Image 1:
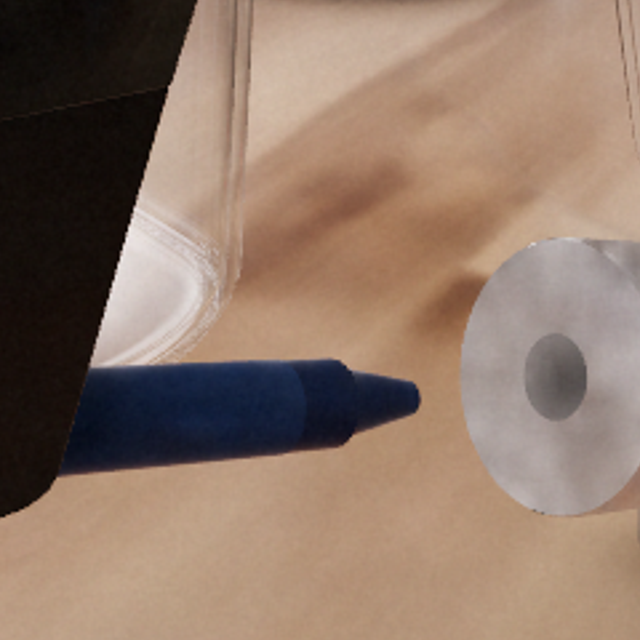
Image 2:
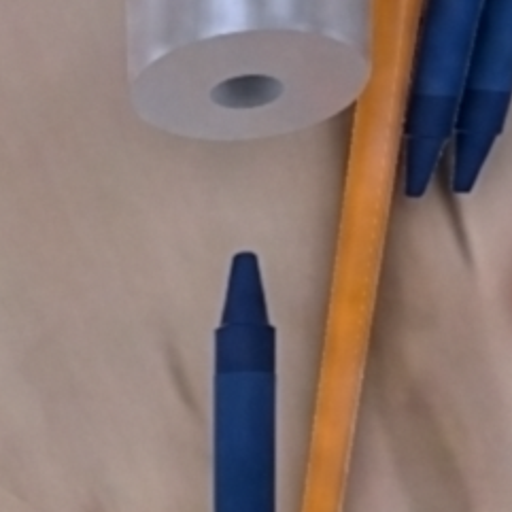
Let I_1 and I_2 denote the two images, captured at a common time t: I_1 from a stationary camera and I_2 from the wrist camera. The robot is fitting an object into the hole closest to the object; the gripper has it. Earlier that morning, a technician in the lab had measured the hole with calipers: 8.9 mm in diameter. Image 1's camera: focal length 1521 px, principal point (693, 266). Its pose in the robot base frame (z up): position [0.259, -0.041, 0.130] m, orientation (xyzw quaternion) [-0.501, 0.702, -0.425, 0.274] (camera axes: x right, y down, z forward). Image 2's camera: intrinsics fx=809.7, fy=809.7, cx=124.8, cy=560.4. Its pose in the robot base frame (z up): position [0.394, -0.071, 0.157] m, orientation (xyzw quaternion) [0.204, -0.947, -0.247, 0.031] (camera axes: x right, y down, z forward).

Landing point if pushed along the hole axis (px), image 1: (549, 390)
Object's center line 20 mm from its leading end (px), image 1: (225, 410)
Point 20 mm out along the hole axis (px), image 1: (405, 383)
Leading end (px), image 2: (244, 253)
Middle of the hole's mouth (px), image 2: (246, 92)
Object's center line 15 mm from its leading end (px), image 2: (244, 375)
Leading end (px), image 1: (412, 397)
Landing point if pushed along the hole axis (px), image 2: (243, 98)
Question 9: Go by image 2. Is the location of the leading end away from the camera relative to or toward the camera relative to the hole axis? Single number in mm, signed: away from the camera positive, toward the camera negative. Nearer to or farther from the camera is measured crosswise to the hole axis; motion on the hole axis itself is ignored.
1.6
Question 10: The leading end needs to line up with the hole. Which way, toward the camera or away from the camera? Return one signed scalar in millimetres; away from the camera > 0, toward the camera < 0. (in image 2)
-1.6
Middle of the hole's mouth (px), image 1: (555, 377)
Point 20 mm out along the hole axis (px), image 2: (247, 263)
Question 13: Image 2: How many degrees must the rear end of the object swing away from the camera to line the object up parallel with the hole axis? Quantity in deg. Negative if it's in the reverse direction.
-1
